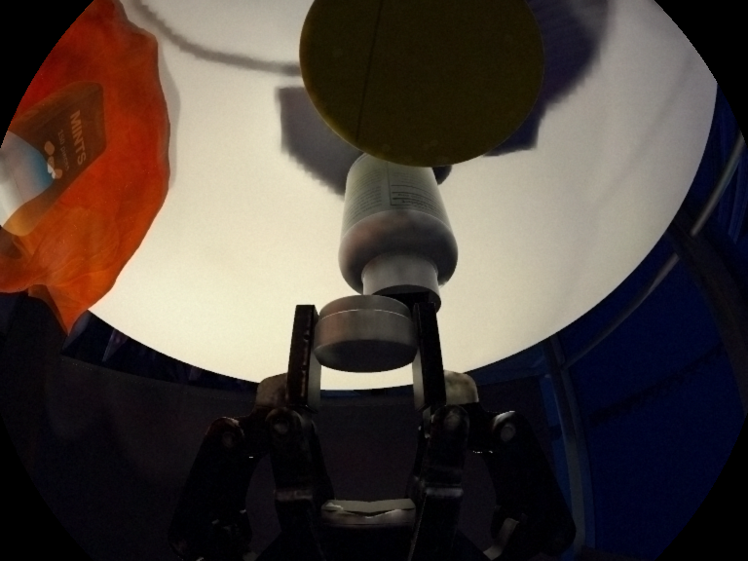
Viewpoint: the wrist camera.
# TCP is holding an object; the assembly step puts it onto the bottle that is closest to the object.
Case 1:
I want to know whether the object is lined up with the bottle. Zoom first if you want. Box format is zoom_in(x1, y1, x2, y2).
zoom_in(260, 200, 490, 430)
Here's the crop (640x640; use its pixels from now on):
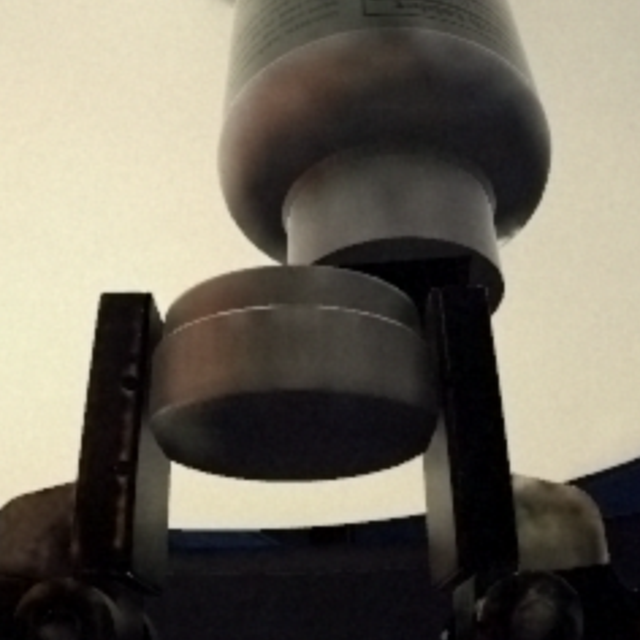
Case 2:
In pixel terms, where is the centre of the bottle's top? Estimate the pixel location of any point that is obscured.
(396, 301)
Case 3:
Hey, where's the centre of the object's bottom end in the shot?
(291, 331)
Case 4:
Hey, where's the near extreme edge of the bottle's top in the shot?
(401, 236)
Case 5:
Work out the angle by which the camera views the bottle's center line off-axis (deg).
58.6
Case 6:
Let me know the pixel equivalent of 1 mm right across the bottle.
6.8
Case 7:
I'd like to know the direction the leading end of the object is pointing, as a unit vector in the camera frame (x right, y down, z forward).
[-0.03, -0.82, 0.57]
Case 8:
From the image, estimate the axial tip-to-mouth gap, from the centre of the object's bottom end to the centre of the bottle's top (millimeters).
4.8
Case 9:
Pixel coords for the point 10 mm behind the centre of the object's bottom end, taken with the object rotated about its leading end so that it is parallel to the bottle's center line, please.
(291, 395)
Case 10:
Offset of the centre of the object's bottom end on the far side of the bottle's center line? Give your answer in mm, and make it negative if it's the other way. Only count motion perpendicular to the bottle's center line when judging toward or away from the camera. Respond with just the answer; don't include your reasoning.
-0.8
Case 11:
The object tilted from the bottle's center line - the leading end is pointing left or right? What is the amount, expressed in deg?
0.8° left
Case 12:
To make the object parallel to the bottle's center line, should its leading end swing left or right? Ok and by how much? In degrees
0.8° right
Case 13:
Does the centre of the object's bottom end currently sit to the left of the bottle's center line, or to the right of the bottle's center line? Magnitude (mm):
15.2 mm left
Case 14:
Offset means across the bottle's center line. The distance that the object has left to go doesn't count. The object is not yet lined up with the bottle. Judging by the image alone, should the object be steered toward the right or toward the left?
Toward the right
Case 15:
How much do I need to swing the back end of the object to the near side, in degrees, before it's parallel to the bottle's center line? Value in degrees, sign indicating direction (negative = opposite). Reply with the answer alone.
2.9
